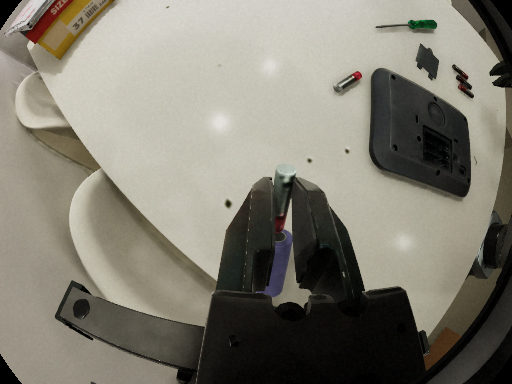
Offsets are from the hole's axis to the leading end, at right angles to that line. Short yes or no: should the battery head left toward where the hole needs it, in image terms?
No

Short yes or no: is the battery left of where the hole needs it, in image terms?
Yes

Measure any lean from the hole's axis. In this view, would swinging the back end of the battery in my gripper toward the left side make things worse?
No

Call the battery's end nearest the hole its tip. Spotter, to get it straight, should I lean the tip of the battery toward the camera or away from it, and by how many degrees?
Toward the camera, 17°

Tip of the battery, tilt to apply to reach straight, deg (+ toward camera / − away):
17°
